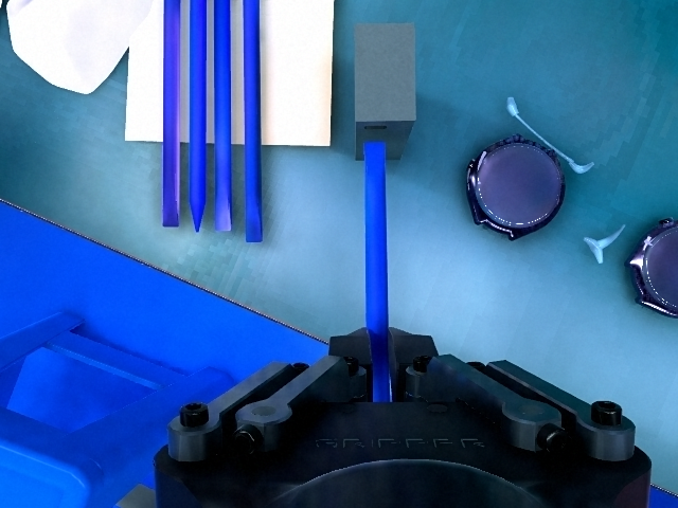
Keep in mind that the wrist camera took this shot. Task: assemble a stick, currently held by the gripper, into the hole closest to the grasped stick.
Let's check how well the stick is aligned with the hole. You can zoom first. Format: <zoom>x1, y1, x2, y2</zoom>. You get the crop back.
<zoom>340, 90, 450, 200</zoom>
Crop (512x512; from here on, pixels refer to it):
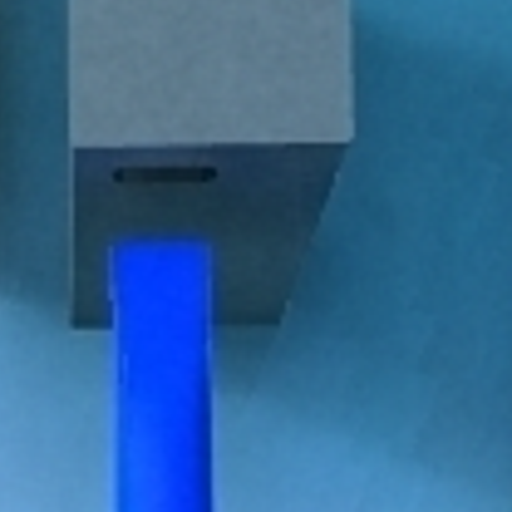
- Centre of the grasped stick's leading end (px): [160, 243]
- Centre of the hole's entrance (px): [164, 175]
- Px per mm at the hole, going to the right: 11.7
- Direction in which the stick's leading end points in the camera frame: [0.00, -0.96, 0.27]

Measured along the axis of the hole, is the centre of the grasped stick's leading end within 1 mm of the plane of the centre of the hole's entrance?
No
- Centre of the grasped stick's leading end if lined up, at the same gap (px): [165, 238]
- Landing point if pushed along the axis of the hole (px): [159, 180]
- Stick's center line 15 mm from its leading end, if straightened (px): [162, 417]

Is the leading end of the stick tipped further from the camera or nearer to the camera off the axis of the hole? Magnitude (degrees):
Further, 13.3°

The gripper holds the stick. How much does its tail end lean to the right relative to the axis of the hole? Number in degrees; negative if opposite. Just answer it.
0.2

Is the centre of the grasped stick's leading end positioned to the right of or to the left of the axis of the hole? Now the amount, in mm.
Left, 0.4 mm

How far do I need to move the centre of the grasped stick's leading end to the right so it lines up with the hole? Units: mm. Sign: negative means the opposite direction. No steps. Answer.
0.4
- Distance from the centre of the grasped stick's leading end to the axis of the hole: 1.9 mm
